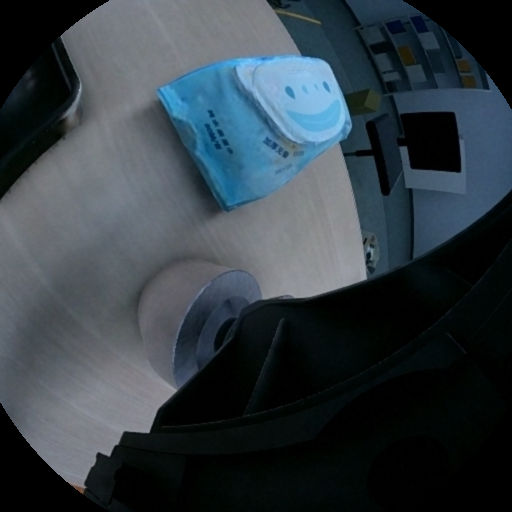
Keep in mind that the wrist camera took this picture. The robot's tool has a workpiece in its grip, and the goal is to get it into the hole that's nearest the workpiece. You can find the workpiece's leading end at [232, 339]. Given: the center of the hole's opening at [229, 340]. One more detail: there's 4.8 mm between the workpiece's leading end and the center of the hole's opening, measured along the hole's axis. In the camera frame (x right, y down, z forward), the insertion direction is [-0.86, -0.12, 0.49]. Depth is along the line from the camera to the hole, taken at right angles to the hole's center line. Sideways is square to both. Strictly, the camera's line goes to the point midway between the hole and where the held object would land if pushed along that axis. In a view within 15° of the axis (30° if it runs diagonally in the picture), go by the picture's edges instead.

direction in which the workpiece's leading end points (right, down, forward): [-0.82, -0.08, 0.57]

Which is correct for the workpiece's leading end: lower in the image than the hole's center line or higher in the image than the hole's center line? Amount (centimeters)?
0.09 cm higher
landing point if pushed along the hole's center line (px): [226, 337]

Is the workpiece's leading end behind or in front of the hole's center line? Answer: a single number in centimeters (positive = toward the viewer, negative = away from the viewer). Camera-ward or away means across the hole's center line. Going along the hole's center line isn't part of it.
0.53

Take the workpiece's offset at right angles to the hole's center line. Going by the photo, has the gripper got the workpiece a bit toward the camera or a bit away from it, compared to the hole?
A bit toward the camera, 5.3 mm.

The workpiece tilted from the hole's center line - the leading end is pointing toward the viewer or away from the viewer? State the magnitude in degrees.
5° away

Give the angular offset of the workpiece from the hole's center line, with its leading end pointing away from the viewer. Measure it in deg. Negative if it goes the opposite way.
5
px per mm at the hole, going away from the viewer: 0.7
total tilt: 5°
